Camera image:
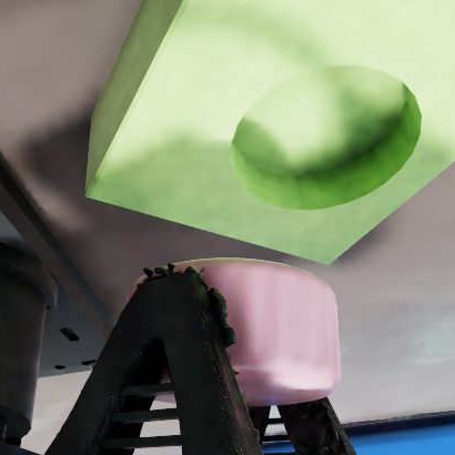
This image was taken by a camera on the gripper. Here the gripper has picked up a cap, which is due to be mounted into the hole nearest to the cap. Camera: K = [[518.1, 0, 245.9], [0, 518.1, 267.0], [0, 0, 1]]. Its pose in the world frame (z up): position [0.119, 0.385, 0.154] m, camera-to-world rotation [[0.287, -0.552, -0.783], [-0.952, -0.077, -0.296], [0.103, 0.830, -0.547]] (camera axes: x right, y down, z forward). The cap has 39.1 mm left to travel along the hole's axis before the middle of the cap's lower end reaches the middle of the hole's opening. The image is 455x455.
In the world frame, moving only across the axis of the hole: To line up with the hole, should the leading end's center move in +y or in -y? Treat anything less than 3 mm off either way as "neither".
-y
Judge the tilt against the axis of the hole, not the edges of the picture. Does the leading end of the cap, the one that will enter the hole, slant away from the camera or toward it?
toward
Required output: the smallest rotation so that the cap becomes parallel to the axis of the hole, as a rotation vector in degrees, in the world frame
[3, 12, 0]
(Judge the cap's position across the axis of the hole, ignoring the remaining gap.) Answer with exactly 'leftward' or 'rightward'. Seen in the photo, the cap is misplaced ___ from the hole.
leftward
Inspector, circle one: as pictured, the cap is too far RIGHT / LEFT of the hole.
Left
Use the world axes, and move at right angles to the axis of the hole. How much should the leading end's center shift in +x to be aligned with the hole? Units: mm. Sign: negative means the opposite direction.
19.9
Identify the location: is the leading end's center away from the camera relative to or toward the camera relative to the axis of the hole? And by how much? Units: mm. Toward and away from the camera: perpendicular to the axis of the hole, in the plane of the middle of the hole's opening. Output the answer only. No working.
Away, 6.3 mm
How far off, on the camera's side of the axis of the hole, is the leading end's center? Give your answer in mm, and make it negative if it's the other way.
-6.3
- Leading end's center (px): (232, 294)
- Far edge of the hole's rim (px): (328, 208)
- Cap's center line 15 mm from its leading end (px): (231, 350)
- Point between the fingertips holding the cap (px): (229, 308)
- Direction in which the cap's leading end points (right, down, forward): [0.01, -0.93, 0.38]
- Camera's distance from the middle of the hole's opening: 15.5 cm
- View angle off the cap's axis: 71°
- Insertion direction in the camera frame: [-0.10, -0.83, 0.55]
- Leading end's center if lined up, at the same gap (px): (354, 259)
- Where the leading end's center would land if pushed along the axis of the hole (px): (220, 184)
